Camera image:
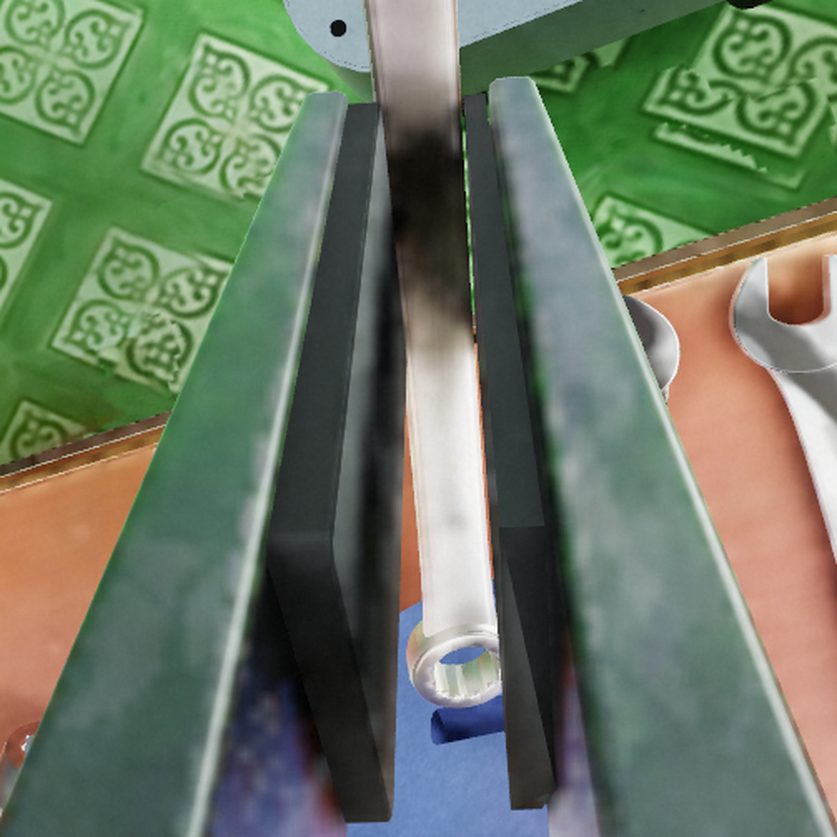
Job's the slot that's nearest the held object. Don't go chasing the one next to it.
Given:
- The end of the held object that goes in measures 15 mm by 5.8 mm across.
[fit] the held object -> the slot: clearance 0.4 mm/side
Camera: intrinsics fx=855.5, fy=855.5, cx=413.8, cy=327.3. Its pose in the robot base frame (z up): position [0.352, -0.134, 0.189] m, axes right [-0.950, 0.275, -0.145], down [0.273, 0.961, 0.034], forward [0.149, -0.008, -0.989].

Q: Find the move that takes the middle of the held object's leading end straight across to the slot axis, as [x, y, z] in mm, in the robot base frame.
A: [0.3, -1.5, -3.7]

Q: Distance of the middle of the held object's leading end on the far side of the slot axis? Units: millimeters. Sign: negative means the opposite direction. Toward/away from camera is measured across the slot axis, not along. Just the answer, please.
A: -3.9

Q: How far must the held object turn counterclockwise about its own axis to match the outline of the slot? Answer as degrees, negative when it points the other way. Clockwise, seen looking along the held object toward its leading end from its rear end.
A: -9

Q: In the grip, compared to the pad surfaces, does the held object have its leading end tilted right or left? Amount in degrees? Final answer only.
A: 0°

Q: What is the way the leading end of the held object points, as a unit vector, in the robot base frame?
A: [0.23, 0.86, -0.45]

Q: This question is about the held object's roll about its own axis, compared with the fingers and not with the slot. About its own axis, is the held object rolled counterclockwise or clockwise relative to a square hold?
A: counterclockwise

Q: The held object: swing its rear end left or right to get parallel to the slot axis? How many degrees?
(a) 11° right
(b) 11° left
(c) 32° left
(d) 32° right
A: b

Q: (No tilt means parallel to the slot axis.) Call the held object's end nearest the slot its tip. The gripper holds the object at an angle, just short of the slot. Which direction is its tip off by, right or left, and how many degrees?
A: Left, 11 degrees

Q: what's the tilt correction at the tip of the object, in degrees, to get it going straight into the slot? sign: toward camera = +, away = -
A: +8°

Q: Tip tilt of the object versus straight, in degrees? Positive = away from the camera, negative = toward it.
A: +8°

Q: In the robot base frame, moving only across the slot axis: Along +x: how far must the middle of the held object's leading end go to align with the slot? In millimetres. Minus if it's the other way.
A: 0.3
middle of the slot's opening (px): [481, 717]
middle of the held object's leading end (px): [465, 693]
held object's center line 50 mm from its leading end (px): [438, 392]

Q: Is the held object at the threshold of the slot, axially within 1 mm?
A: no
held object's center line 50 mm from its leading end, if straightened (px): [343, 390]
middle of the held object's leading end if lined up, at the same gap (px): [463, 671]
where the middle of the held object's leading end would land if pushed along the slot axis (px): [484, 739]
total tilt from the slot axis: 14°
